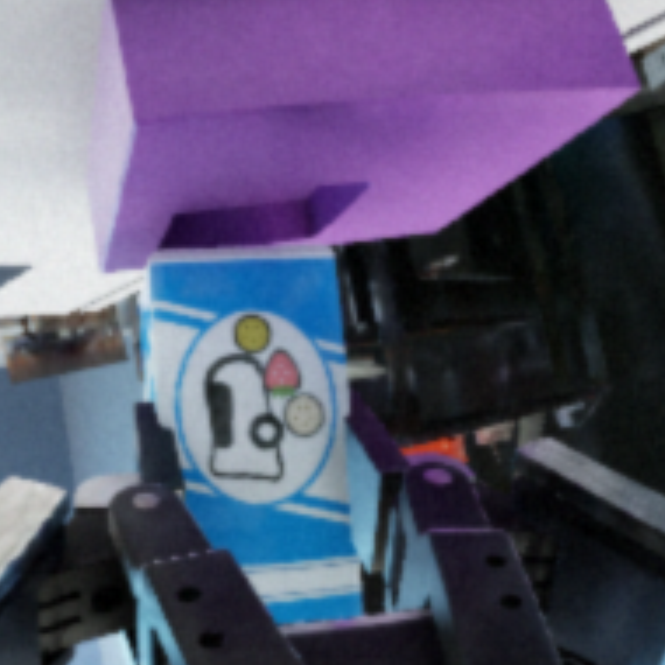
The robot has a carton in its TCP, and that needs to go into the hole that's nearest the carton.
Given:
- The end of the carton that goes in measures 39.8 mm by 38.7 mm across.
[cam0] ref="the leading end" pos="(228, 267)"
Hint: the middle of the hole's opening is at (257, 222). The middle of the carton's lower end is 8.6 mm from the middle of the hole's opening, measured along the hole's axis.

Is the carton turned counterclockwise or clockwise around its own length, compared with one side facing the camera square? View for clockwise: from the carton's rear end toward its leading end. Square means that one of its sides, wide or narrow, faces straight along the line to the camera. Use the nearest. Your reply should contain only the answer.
clockwise

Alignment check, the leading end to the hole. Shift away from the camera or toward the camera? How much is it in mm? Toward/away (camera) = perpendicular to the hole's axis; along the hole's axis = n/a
Unclear from this view: probably between 3 mm toward and 10 mm away. A closer look or another angle would help.

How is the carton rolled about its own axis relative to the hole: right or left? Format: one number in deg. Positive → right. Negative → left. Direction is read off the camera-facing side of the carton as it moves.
-2.3

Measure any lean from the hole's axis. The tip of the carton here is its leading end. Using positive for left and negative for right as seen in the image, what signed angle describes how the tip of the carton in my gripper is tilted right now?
-5.2°
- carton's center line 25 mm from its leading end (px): (237, 380)
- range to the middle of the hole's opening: 18.2 cm
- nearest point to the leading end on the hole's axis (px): (264, 259)
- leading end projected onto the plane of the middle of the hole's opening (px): (221, 231)
